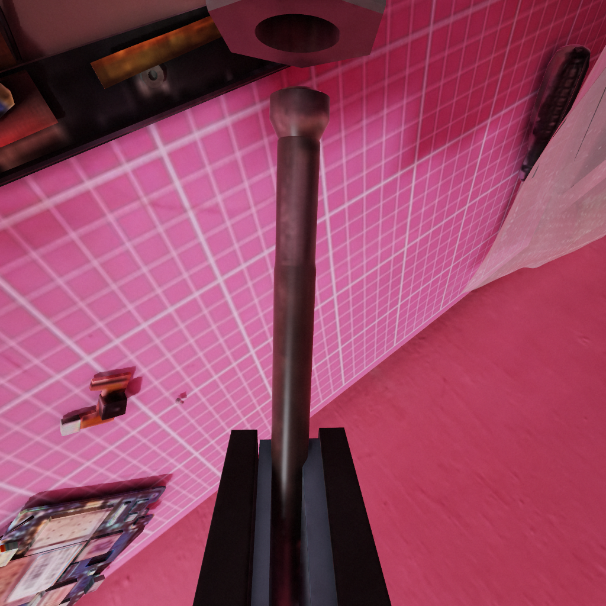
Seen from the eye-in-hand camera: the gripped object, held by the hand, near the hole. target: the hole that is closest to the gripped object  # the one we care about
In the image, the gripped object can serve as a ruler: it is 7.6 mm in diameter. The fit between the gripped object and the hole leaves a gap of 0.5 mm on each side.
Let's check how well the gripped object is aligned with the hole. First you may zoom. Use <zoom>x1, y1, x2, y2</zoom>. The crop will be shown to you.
<zoom>120, 0, 480, 360</zoom>
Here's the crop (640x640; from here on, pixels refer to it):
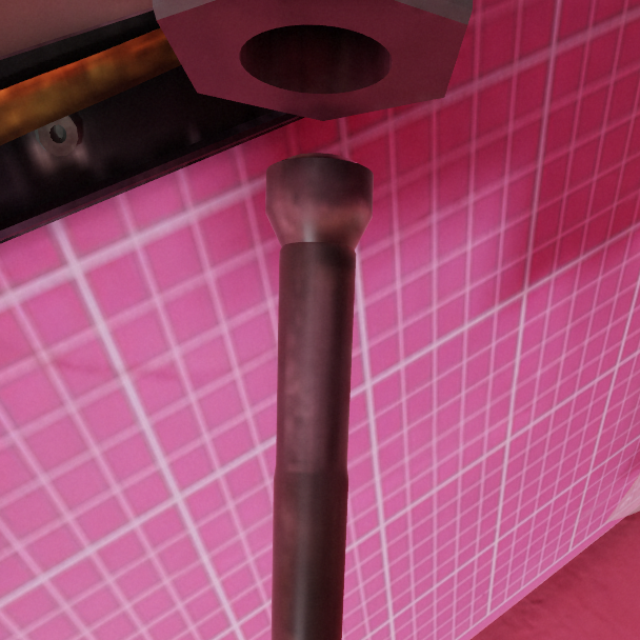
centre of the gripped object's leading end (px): (320, 164)
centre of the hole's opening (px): (316, 63)
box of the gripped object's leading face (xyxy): [266, 146, 374, 180]
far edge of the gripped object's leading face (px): (319, 180)
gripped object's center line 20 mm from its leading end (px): (312, 449)
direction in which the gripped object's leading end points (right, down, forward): [0.03, -0.97, -0.23]
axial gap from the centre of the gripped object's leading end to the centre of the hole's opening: 3 mm
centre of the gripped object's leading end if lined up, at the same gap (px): (314, 116)
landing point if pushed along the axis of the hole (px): (321, 122)
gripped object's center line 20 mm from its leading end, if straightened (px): (312, 448)
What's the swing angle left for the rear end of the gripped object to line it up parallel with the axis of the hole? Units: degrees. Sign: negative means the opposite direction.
0
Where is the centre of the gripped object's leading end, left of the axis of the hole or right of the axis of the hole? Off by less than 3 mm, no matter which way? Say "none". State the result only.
none
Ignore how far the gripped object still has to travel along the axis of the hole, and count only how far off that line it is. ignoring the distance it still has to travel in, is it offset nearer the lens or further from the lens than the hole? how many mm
further from the lens, 9 mm
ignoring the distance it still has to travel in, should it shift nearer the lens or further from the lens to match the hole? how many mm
nearer the lens, 9 mm
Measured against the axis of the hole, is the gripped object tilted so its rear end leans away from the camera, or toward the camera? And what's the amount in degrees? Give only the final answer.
1° toward
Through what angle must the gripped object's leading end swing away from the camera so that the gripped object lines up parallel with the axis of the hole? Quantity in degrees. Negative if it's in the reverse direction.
-1
